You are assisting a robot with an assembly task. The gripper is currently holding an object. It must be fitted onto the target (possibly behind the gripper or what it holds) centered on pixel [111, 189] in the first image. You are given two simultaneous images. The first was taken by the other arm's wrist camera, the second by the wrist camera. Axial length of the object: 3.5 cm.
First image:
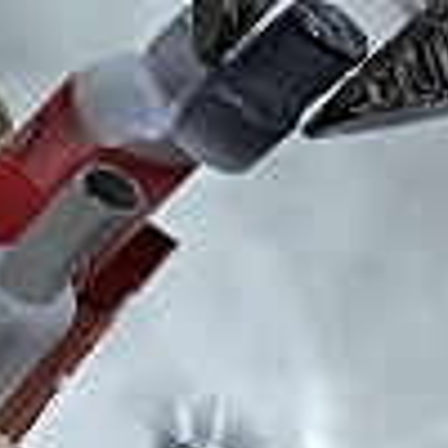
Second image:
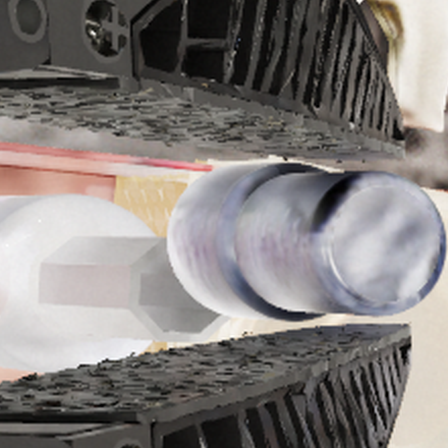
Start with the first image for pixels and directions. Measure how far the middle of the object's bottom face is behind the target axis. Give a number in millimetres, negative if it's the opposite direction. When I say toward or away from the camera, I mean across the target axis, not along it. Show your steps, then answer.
The first image: leading end at (210, 138), target at (111, 189)
The second image: leading end at (247, 241), target at (184, 290)
Let g be the gap along the axis, d the offset away from the first image's camera, and s the offset to the right in the first image
s ≈ 7.1 mm
In the first image it looks 19.3 mm out along the axis: 0.84 g + 0.54 d - 0.01 s = 19.3
In the second image it looks 7.3 mm out along the axis: 0.43 g - 0.91 d - 0.01 s = 7.3
Solving: g = 21.7 mm, d = 2.1 mm
Answer: 2.1
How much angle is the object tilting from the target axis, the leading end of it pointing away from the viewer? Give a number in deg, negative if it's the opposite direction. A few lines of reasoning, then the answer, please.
If it were straight, the object would be seen about 60° from end-on
It's seen about 62° from end-on
Its tail end leans 62 - 60 = 2° away from the viewer, so its leading end points toward the viewer
Answer: -2
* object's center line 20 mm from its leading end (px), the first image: (279, 74)
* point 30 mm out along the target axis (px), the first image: (206, 95)
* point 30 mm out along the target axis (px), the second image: (291, 295)
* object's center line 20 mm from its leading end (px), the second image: (323, 242)
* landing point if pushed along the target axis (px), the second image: (171, 241)
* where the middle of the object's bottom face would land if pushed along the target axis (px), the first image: (142, 204)
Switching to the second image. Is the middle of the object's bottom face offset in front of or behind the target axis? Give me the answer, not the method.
in front
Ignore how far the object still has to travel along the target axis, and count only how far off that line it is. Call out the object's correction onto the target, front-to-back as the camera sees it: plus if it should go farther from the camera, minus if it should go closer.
+1.8 mm
